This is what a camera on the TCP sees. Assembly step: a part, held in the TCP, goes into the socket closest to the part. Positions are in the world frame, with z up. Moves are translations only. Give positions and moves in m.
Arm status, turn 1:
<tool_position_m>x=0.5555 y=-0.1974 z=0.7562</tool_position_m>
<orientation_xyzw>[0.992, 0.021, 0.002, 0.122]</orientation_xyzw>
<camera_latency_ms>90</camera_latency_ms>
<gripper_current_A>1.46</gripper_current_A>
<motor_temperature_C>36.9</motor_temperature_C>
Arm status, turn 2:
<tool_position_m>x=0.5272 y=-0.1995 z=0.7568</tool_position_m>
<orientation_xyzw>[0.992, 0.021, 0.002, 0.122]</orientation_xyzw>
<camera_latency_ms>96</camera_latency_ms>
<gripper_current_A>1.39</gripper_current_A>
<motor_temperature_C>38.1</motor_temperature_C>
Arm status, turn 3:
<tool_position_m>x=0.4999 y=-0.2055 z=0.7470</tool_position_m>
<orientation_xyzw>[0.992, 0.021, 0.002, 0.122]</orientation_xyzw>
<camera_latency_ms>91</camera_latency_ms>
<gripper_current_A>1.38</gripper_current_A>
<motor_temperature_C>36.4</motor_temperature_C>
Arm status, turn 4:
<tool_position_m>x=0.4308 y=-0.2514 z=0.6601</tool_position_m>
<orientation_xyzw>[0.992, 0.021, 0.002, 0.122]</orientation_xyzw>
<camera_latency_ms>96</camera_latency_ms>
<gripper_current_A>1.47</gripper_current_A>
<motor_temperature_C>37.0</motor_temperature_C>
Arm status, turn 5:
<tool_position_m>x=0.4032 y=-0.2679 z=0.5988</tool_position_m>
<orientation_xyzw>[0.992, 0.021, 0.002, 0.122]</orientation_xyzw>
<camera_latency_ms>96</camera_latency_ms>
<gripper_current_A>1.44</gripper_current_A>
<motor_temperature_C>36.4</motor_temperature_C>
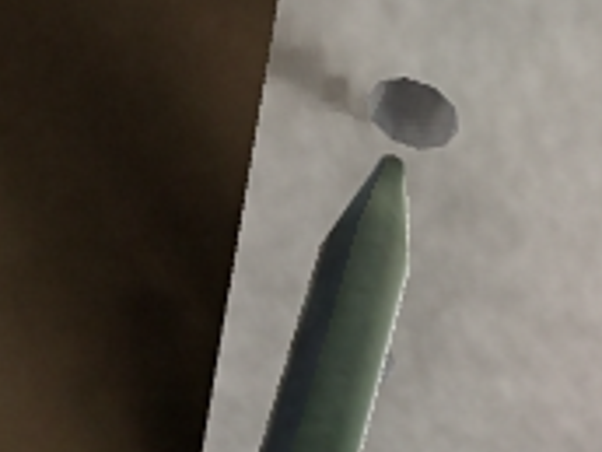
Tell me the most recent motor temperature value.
36.4 C

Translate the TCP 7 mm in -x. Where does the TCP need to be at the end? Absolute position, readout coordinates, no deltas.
x=0.3962 y=-0.2679 z=0.5988
